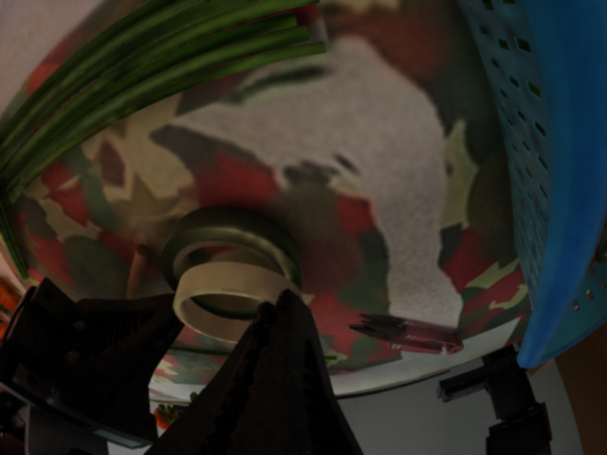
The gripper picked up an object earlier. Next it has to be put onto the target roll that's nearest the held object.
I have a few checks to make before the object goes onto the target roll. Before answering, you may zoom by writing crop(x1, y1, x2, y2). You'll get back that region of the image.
crop(50, 125, 380, 455)
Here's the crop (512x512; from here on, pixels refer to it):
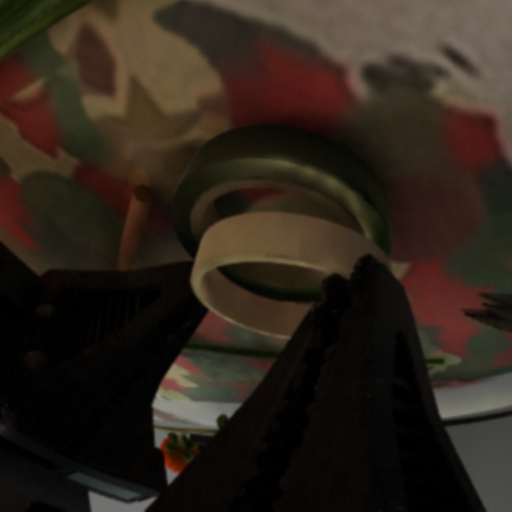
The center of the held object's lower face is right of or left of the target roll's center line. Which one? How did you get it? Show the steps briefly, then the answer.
Leading end at [294, 269], target roll at [277, 245]
Gap along the axis ≈ 9.0 mm
Pushed straight on, it lands at [299, 242]
Its miss has a component of 21.2 px right
Scale that way ≈ 3.68 px/mm
Offset = 21.2 / 3.68 = 5.8 mm
Final answer: Right
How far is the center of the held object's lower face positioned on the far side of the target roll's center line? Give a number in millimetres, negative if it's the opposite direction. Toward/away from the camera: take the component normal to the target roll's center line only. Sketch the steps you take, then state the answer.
Leading end at [294, 269], target roll at [277, 245]
Gap along the axis ≈ 9.0 mm
Pushed straight on, it lands at [299, 242]
Its miss has a component of 7.8 px towards the camera
Scale that way ≈ 2.19 px/mm
Offset = 7.8 / 2.19 = 3.6 mm
Final answer: -3.6
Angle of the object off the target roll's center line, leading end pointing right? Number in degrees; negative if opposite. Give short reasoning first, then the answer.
Leading end at [294, 269]
10 mm back along its center line: [289, 305]
If it were straight, that would be at [289, 303]
The difference has a component of 1.1 px right
At about 4.14 px/mm, that's 1.1 / 4.14 = 0.3 mm
Its tail end leans asin(0.3 / 10) = 2° that way, so its leading end points left
Final answer: -2
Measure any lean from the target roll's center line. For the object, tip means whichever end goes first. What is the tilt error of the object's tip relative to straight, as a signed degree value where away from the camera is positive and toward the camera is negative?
-6°
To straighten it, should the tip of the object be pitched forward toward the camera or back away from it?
The tip should be pitched back away from the camera.
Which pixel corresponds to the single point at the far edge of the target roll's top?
[268, 300]
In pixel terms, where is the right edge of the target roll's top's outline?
[387, 267]
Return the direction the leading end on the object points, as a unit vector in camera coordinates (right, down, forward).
[0.00, -0.72, 0.70]
